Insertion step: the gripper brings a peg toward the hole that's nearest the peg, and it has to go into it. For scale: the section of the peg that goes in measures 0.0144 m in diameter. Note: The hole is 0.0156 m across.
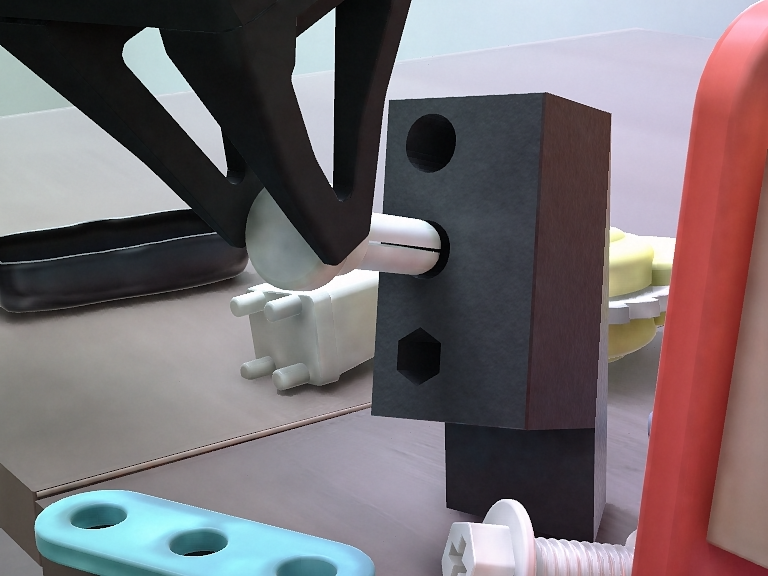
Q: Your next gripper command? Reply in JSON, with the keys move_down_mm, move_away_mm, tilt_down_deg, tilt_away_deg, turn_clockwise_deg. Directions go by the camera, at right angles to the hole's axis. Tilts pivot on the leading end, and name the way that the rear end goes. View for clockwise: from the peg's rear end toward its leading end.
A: {"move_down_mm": 0.4, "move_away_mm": -0.1, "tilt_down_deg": -1, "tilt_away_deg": 0, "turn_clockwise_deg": 0}
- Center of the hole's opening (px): (424, 249)
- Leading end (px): (421, 247)
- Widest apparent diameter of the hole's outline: 59 px
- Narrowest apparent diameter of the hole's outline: 49 px
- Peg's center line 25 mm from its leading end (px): (365, 241)
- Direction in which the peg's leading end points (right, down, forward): [0.58, 0.05, 0.81]
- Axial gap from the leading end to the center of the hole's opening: 1.4 mm
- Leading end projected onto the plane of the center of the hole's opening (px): (424, 248)
